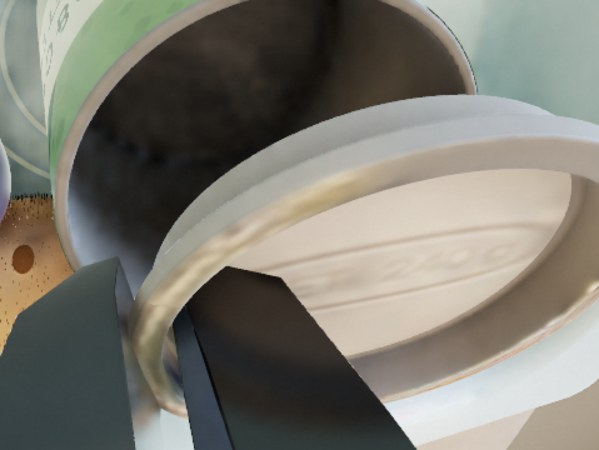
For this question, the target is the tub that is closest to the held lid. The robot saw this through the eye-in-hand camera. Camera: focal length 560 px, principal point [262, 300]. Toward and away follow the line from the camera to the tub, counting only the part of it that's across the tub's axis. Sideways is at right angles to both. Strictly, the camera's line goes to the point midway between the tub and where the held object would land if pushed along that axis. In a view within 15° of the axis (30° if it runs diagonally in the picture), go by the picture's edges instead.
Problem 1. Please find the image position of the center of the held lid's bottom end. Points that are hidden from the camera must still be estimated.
[362, 267]
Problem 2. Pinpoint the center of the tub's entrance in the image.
[280, 206]
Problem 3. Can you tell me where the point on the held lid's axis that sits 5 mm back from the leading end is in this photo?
[374, 298]
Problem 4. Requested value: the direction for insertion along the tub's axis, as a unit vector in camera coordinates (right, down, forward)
[-0.30, -0.73, 0.62]
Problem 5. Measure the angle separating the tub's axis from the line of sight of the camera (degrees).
44°
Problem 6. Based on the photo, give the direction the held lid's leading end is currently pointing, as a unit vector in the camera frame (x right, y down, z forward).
[-0.22, -0.84, 0.50]
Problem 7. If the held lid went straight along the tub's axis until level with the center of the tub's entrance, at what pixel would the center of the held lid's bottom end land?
[325, 203]
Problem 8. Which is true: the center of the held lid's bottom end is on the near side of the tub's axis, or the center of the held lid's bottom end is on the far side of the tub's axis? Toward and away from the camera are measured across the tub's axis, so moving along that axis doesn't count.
far side
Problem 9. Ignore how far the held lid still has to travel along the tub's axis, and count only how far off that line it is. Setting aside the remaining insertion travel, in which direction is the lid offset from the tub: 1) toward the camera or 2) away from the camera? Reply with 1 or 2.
2
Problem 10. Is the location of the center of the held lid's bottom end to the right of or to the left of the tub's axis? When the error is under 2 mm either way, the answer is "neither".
right
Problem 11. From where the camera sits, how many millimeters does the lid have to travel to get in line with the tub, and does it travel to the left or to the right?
6 mm, to the left
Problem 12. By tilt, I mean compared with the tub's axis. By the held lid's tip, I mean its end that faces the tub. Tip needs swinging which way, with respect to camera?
Away from the camera.
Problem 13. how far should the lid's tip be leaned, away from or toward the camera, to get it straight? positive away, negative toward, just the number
+6°
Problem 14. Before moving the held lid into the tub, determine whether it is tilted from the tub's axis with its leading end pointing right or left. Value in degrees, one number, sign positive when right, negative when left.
8
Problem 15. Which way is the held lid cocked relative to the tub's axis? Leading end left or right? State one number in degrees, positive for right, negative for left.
8
